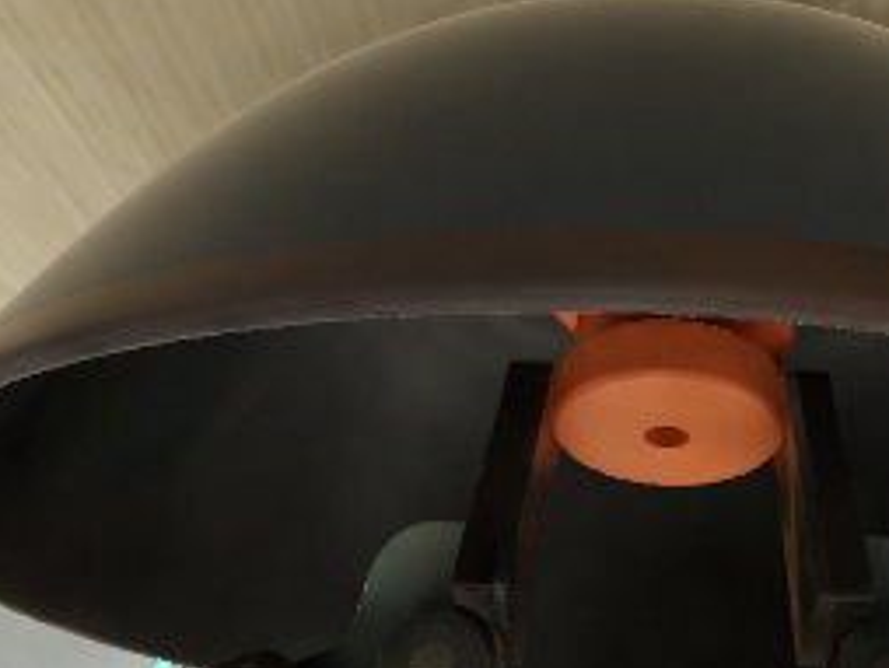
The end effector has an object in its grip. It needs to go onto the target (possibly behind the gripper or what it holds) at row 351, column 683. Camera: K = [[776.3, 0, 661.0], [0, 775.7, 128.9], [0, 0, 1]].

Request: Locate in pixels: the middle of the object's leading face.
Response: (668, 379)
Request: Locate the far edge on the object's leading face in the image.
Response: (668, 431)
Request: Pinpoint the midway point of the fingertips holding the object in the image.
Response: (668, 386)
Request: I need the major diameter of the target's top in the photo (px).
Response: 218
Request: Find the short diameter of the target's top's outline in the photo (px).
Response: 107
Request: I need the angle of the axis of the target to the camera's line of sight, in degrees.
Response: 62
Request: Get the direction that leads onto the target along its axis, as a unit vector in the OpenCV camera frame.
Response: [0.04, -0.72, 0.69]
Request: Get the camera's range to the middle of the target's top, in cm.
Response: 13.6 cm
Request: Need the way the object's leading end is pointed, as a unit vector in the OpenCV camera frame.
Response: [0.04, -0.67, 0.74]
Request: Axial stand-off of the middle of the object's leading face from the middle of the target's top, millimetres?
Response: 3.6 mm
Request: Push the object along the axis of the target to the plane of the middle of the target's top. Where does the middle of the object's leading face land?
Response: (669, 359)
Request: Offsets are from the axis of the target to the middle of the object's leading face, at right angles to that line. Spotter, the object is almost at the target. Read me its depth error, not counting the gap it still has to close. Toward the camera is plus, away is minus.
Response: -2.7 mm
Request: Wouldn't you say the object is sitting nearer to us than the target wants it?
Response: No
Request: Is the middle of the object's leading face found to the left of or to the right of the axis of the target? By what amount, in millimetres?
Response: 2.3 mm left
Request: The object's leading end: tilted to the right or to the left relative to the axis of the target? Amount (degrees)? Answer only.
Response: 0 degrees
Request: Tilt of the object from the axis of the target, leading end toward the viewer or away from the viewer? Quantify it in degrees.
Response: 4 degrees away
